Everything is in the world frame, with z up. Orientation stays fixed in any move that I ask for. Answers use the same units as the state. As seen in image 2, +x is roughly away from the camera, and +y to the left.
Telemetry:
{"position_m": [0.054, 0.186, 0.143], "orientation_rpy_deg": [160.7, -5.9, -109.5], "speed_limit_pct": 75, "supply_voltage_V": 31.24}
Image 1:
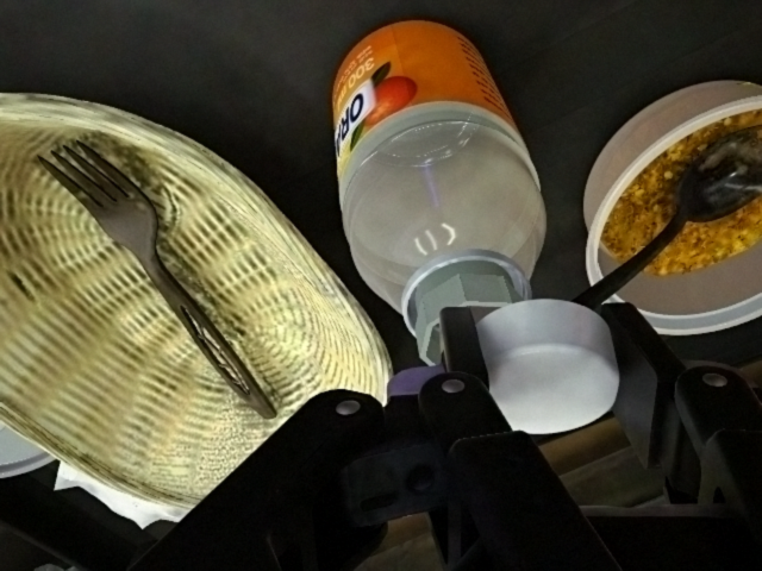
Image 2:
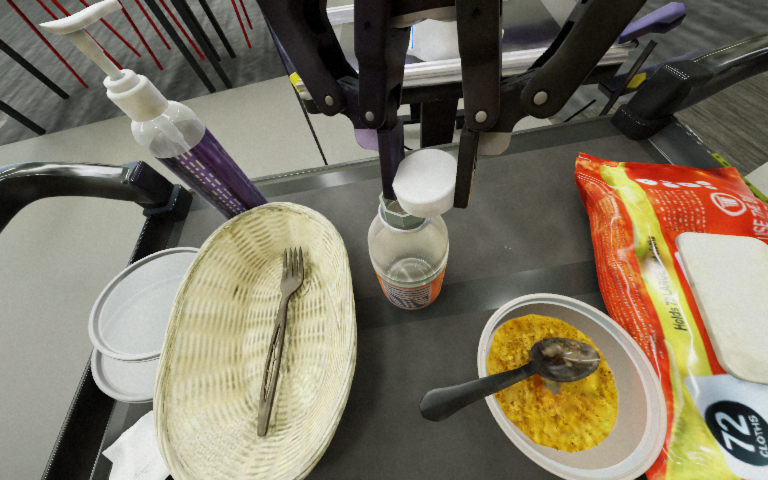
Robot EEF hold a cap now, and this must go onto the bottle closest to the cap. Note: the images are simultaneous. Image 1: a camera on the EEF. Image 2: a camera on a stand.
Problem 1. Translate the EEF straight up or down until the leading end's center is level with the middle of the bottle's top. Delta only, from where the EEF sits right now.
[0.000, 0.000, -0.005]
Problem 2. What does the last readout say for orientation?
[160.7, -5.9, -109.5]
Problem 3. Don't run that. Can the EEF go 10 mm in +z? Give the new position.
[0.054, 0.186, 0.153]
